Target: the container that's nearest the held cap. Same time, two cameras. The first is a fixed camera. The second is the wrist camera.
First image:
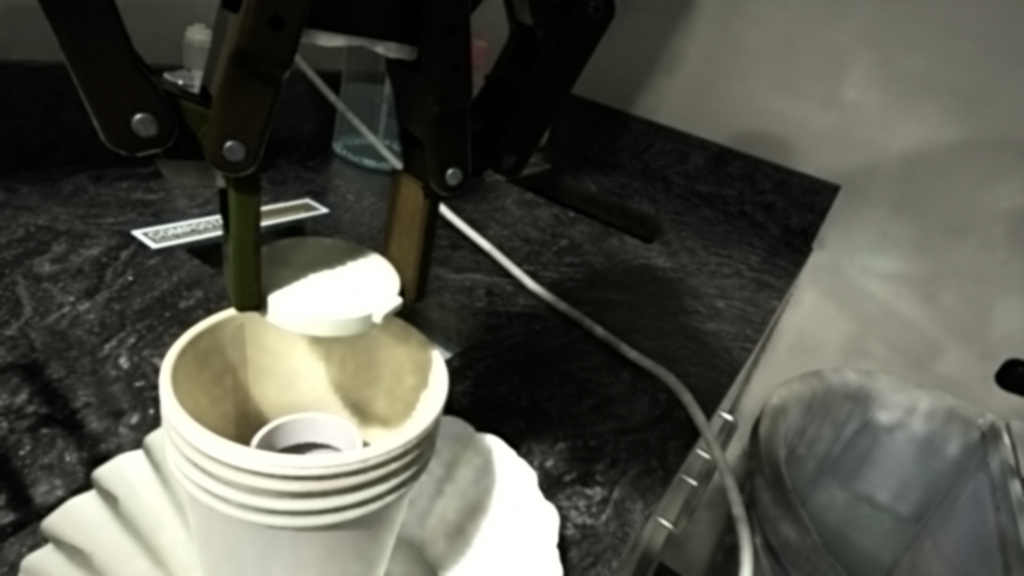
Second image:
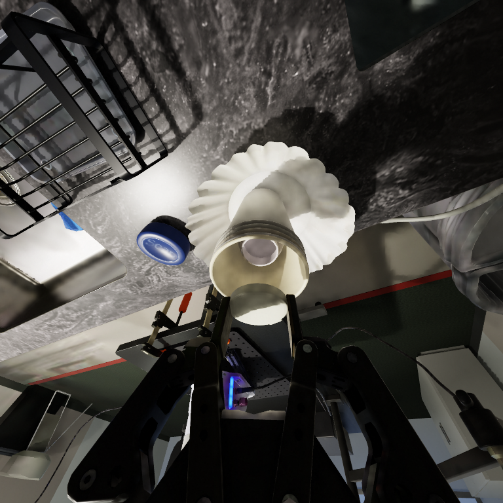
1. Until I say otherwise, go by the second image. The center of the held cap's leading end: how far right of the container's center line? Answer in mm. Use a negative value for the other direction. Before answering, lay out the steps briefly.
Leading end at (258, 301), container at (258, 277)
Gap along the axis ≈ 26.3 mm
Pushed straight in, it lands at (259, 276)
Its miss has a component of 0.6 px right
Scale that way ≈ 1.16 px/mm
Offset = 0.6 / 1.16 = 0.5 mm
Answer: 0.5
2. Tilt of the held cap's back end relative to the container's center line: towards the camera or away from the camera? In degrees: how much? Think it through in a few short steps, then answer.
If it were straight, the held cap would be seen about 51° from end-on
It's seen about 55° from end-on
Its back end leans 55 - 51 = 4° away from the camera, so its leading end points towards the camera
Answer: 4° away
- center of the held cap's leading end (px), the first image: (323, 293)
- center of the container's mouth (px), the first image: (315, 365)
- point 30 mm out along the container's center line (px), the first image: (323, 283)
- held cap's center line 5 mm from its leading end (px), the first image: (325, 279)
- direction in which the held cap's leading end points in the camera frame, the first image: [-0.27, 0.83, 0.48]
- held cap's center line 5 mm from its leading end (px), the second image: (258, 307)
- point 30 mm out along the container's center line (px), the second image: (257, 305)
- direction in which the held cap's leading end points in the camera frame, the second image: [0.04, -0.65, 0.75]
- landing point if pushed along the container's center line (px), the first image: (316, 364)
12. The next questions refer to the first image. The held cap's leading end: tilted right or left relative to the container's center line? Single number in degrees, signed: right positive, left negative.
-1
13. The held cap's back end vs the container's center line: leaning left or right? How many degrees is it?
1° right
